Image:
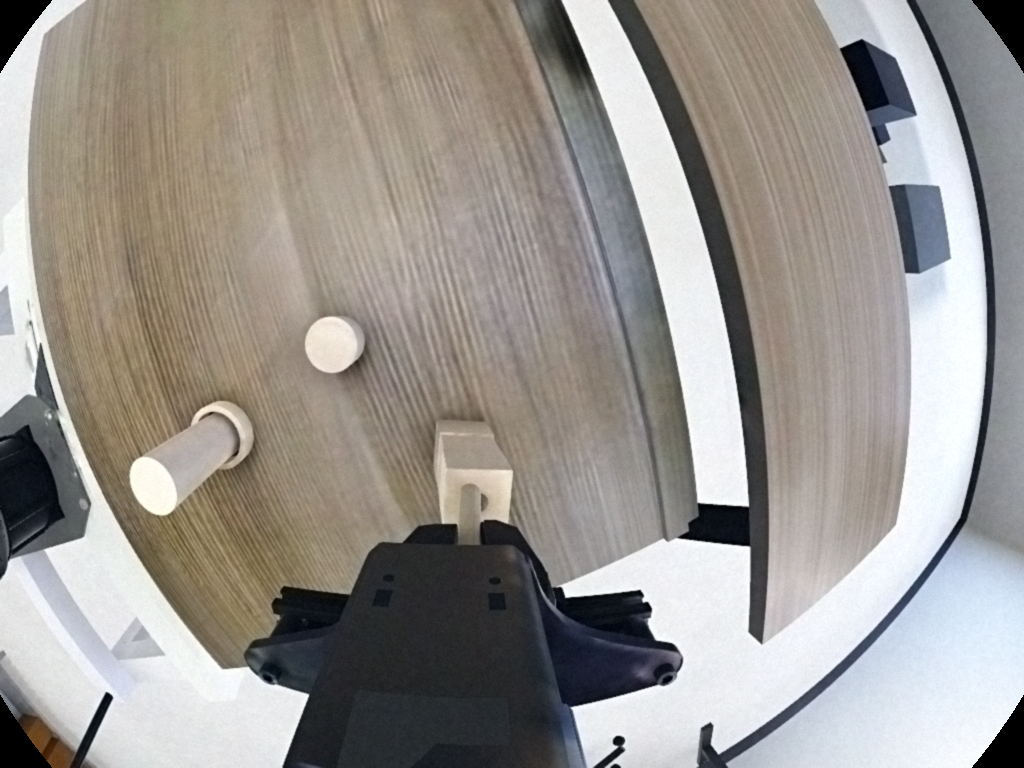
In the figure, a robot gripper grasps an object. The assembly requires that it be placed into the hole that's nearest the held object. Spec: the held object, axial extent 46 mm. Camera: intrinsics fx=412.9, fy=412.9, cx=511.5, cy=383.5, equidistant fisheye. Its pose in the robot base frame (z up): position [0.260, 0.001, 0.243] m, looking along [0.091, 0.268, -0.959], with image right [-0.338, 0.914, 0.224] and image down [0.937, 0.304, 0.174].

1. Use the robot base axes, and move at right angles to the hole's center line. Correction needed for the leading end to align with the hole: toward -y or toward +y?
+y
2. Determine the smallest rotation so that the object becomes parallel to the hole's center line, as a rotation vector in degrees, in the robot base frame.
[-6, -7, 0]
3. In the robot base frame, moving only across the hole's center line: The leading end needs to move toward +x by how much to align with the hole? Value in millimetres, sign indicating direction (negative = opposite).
5
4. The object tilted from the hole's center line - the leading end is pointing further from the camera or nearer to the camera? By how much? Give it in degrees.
Nearer, 2.5°
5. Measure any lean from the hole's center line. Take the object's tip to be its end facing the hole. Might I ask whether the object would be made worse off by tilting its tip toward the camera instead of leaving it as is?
Yes
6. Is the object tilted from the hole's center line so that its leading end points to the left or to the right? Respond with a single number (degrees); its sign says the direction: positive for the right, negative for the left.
9.2
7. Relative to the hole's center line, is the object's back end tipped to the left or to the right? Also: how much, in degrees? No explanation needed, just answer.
Left, 9.2°
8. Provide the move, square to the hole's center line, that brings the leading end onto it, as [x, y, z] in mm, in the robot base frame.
[5.4, 5.5, 0.0]
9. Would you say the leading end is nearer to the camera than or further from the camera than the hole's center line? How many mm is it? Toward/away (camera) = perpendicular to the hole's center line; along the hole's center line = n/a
Nearer, 8 mm
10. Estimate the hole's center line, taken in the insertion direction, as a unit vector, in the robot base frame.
[0.00, 0.00, -1.00]
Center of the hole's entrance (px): [477, 502]
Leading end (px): [470, 491]
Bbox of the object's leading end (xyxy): [459, 482, 480, 500]
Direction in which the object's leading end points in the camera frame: [-0.08, -0.26, 0.96]
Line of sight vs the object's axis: 29.9°
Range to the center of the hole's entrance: 18.0 cm
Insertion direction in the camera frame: [-0.22, -0.17, 0.96]
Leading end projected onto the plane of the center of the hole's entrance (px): [469, 489]
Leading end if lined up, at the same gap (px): [478, 505]
